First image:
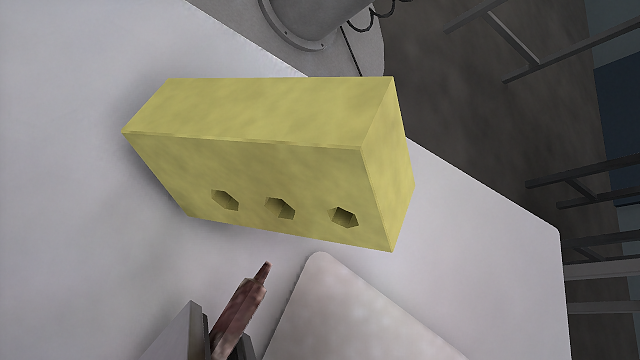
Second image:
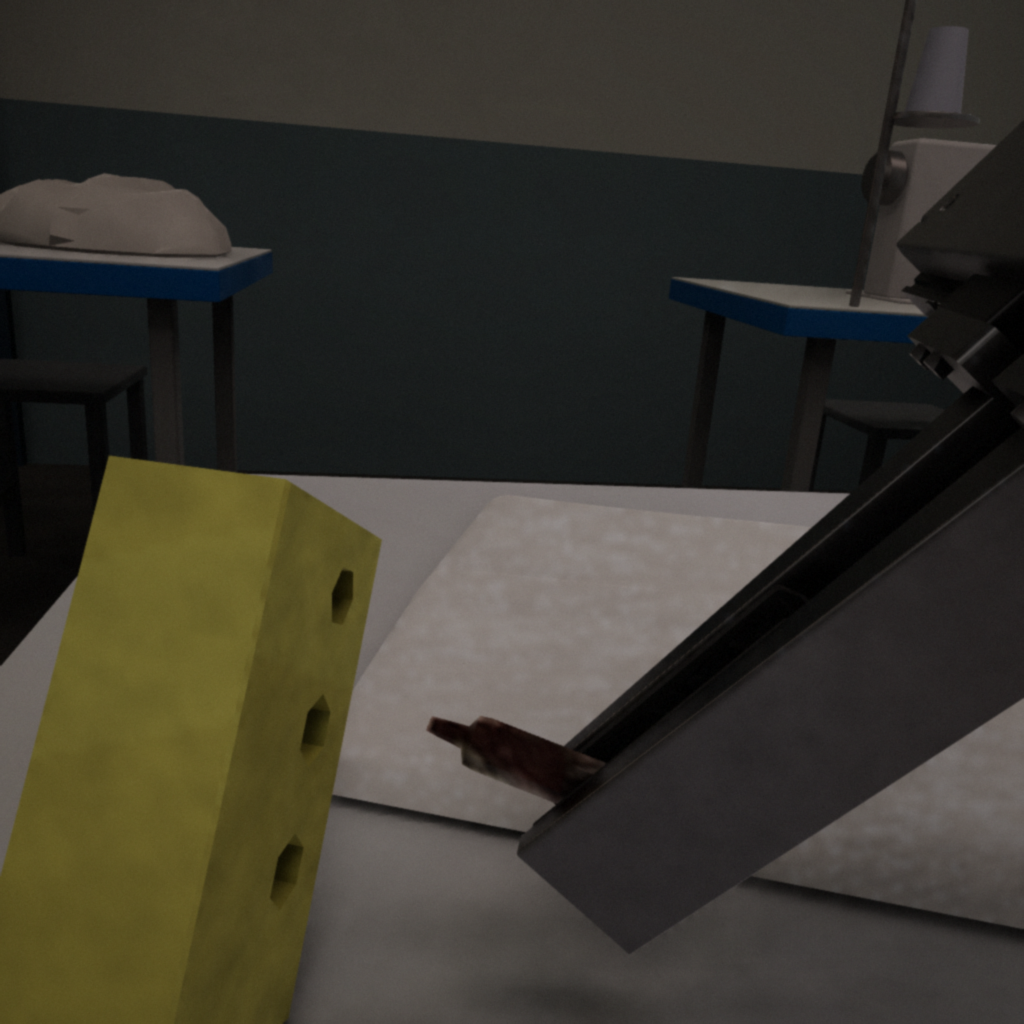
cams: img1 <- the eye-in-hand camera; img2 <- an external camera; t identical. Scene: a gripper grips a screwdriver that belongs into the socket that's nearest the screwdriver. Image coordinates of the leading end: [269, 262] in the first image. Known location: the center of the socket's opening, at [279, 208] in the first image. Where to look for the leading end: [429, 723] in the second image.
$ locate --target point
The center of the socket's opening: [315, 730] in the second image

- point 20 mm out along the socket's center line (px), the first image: [249, 264]
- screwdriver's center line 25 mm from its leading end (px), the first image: [218, 345]
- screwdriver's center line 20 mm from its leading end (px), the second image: [549, 770]
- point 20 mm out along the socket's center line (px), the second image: [440, 753]
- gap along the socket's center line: 16.8 mm
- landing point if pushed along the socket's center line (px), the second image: [327, 704]
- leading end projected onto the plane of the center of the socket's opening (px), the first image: [293, 215]

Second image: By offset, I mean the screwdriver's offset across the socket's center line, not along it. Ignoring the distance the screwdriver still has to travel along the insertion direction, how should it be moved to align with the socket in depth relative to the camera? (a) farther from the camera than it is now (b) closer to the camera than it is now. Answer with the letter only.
b

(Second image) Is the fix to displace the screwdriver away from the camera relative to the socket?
No

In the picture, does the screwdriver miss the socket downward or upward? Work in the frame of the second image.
It misses upward in the picture.

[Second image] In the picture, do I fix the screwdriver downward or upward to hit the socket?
Fix it downward in the picture.

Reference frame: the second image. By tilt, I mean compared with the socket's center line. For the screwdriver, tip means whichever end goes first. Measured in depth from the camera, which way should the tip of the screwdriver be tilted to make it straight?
Away from the camera

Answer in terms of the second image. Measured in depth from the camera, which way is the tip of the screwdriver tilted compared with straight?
Toward the camera

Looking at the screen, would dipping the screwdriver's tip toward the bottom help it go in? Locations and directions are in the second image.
Yes
